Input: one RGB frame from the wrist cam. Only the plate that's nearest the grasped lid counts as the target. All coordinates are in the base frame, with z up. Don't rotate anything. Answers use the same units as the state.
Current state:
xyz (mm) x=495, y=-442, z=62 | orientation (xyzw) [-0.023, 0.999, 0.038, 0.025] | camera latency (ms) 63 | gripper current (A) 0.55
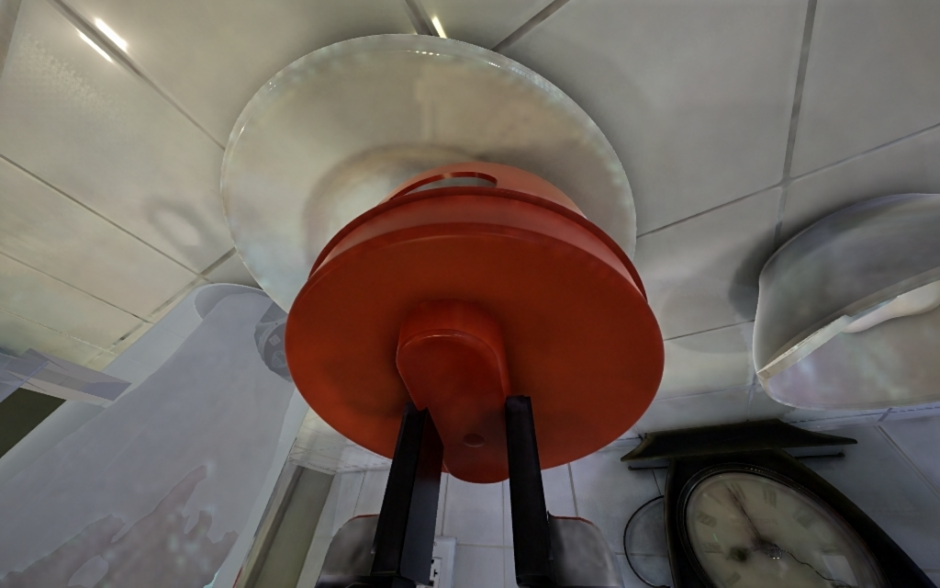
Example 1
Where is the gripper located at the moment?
x=495, y=-442, z=62

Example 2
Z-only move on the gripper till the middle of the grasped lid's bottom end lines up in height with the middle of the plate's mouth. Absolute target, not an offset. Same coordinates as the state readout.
x=495, y=-442, z=48

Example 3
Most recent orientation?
[-0.023, 0.999, 0.038, 0.025]

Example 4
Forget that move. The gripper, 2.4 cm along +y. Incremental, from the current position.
x=0, y=24, z=0
